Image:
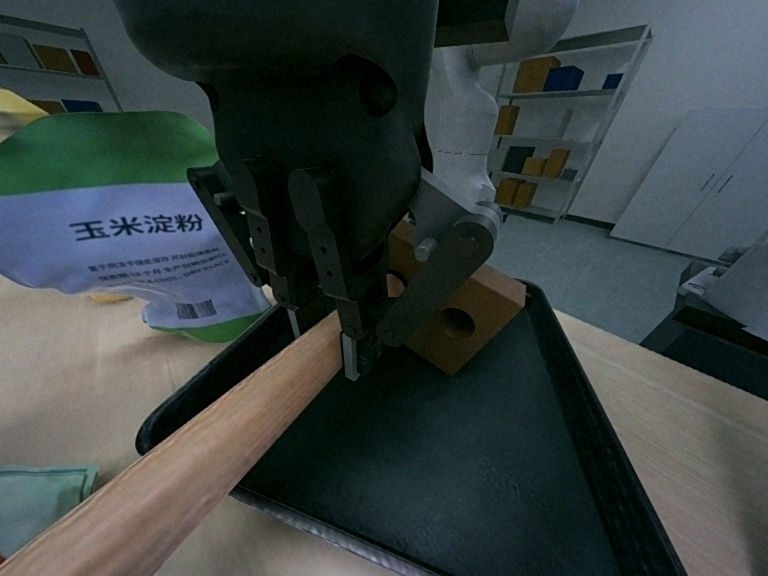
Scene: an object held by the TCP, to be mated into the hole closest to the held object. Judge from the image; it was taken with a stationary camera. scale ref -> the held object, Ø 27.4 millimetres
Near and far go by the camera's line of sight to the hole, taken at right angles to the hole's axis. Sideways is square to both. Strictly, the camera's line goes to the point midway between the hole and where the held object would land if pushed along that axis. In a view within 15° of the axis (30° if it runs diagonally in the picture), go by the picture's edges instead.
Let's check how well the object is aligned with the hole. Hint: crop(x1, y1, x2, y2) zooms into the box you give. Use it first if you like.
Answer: crop(300, 240, 440, 380)
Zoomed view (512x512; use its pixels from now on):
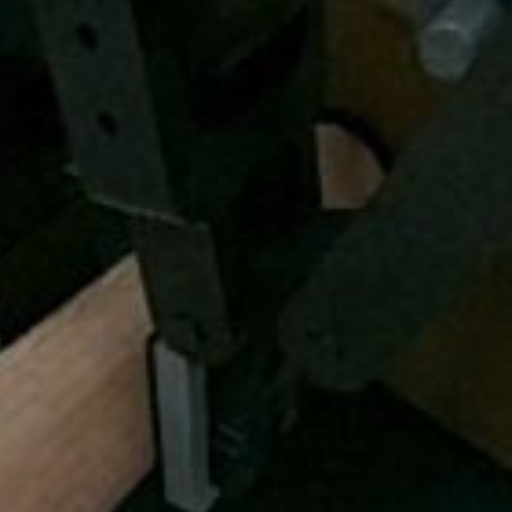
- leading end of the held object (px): (331, 177)
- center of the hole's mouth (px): (336, 164)
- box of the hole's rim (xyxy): [281, 105, 395, 219]
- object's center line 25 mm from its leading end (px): (277, 226)
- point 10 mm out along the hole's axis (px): (315, 185)
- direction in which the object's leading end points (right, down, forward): [0.47, -0.41, 0.78]
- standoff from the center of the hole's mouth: 1 mm
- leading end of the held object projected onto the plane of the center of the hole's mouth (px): (334, 174)
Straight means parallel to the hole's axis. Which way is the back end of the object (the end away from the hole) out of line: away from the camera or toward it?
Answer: Toward it
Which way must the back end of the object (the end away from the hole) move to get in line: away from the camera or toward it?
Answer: Away from the camera
